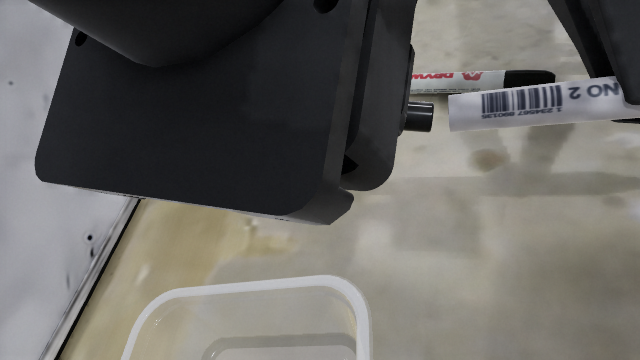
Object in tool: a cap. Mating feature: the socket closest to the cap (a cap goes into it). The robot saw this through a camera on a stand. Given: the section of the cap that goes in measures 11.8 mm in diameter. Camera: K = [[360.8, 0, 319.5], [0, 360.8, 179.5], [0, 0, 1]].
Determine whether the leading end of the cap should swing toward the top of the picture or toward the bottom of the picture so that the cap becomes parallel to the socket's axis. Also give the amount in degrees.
10° up
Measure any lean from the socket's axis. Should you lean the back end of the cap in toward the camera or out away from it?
away
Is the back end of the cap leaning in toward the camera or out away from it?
toward
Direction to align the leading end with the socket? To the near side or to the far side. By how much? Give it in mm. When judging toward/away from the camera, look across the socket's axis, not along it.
Unclear from this view: somewhere between 19.0 mm to the near side and 9.0 mm to the far side. A closer look or another angle would help.
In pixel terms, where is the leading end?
(432, 117)
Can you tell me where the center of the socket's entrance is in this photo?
(449, 114)
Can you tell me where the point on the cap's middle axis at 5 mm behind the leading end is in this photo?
(419, 116)
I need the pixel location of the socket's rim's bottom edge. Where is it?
(450, 130)
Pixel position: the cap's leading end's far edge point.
(431, 117)
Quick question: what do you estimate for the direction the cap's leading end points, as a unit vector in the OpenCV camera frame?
[0.97, 0.11, -0.22]
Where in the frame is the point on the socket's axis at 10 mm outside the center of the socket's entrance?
(422, 116)
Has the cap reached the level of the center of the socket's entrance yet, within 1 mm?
no
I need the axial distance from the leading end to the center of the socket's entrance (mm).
6.5
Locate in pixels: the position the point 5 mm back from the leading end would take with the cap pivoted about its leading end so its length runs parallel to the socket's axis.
(419, 118)
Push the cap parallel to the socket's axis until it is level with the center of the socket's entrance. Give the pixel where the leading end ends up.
(449, 116)
